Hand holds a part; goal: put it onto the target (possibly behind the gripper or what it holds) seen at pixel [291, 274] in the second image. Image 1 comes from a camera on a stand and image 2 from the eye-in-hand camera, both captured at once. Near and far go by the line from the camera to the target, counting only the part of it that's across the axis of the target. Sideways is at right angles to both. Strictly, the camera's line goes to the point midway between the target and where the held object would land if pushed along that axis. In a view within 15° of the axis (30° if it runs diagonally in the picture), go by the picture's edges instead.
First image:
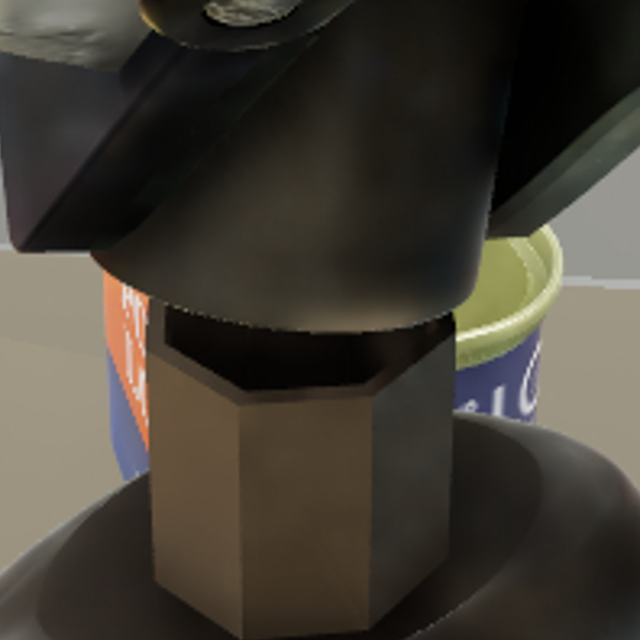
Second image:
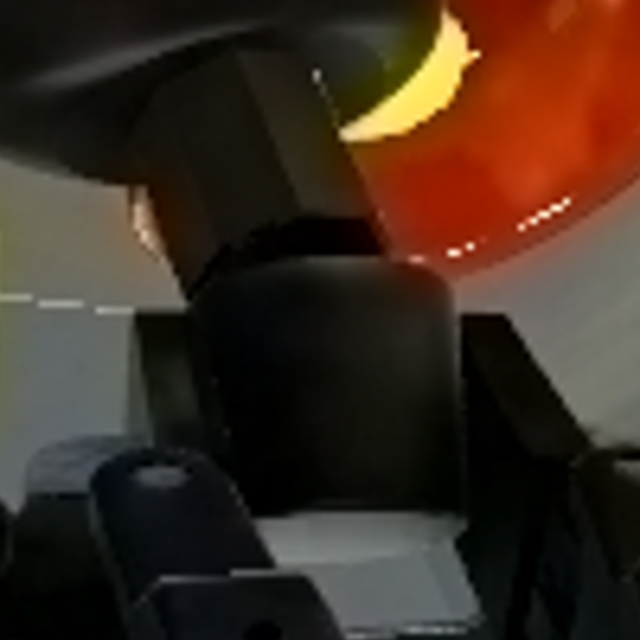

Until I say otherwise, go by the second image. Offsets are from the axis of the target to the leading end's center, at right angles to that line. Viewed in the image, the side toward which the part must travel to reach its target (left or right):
Left
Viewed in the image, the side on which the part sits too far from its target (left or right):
Right
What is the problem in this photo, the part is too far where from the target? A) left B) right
B
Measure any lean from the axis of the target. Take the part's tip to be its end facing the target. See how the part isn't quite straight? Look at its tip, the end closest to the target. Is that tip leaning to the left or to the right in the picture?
Right
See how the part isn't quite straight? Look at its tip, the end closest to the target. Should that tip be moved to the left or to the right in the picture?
Left
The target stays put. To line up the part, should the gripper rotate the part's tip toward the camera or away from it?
Rotate the tip 7° away from the camera.
